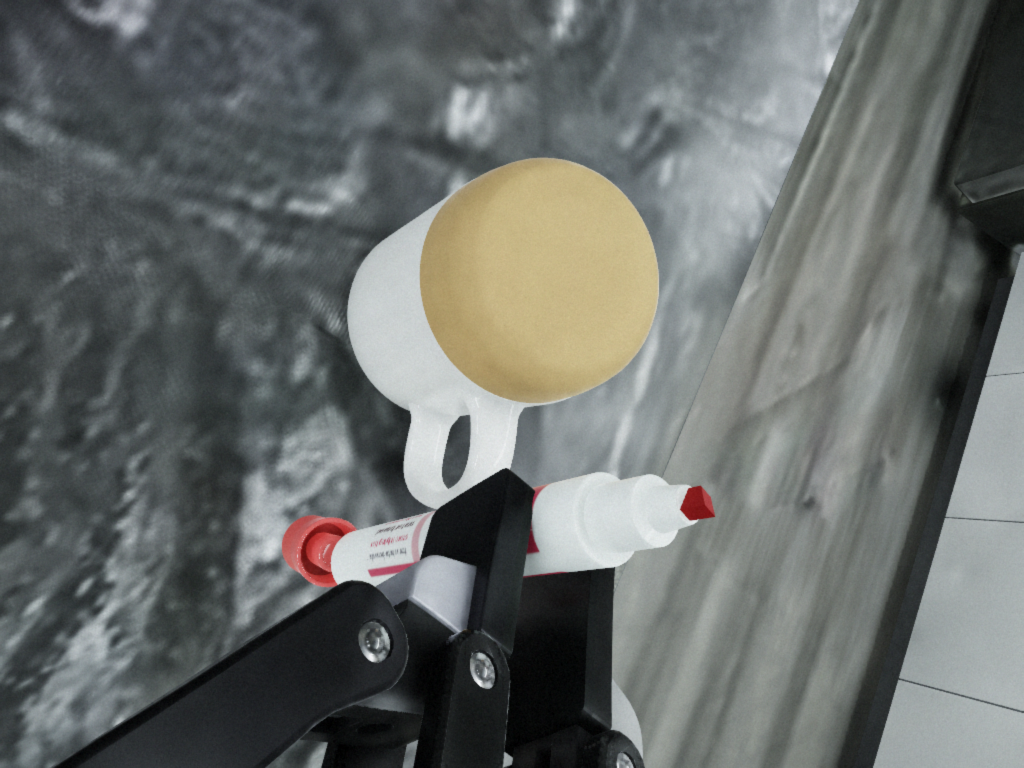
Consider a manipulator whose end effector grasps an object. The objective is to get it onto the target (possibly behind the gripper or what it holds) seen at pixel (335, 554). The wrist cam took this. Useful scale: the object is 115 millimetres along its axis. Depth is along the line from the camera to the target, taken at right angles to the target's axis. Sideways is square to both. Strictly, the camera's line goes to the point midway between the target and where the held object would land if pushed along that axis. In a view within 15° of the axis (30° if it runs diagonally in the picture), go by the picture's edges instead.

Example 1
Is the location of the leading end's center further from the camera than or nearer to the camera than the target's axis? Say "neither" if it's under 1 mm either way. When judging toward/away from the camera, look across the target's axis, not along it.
further

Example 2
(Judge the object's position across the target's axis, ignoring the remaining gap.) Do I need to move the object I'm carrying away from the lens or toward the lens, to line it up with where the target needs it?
I need to move it toward the lens.

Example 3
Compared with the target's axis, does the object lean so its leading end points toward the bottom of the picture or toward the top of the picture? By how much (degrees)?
14 degrees down

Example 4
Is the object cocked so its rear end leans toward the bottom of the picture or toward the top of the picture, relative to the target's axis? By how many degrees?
14 degrees up

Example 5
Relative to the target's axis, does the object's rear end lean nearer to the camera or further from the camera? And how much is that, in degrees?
6 degrees further
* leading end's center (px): [358, 562]
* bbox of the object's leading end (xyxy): [329, 530, 386, 595]
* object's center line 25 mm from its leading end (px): [408, 554]
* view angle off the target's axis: 17 degrees
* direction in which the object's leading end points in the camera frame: [-0.63, 0.25, 0.74]
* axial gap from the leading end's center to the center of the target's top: 4.1 mm
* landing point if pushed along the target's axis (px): [354, 561]
